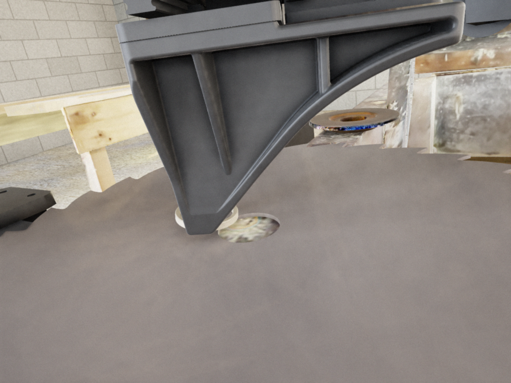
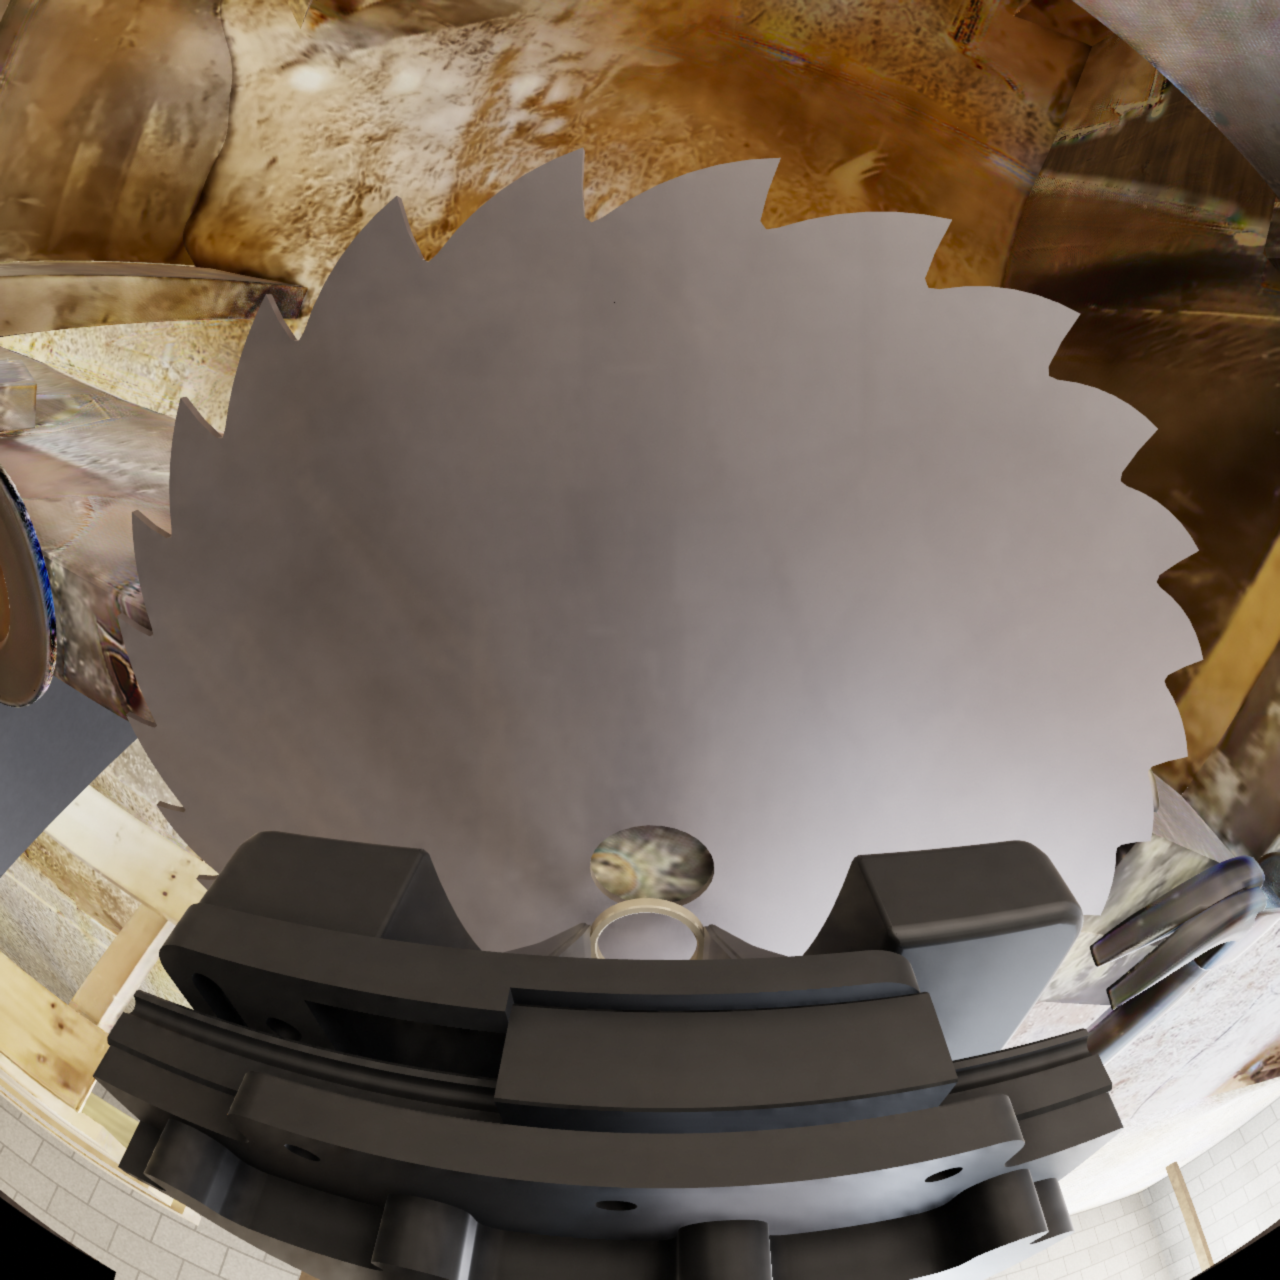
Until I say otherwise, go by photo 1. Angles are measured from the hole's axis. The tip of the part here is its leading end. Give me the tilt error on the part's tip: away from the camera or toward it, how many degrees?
Away from the camera, 3°
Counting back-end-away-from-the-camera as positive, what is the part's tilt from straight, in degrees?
-3 degrees
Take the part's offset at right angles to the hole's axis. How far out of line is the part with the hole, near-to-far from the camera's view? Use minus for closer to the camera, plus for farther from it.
+5.8 mm
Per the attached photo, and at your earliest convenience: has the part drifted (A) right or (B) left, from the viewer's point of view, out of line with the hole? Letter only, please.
B
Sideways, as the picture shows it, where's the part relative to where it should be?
Too far left
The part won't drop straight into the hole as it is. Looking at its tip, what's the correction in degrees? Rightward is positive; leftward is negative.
+9°
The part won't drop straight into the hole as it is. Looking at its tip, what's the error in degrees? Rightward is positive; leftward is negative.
-9°
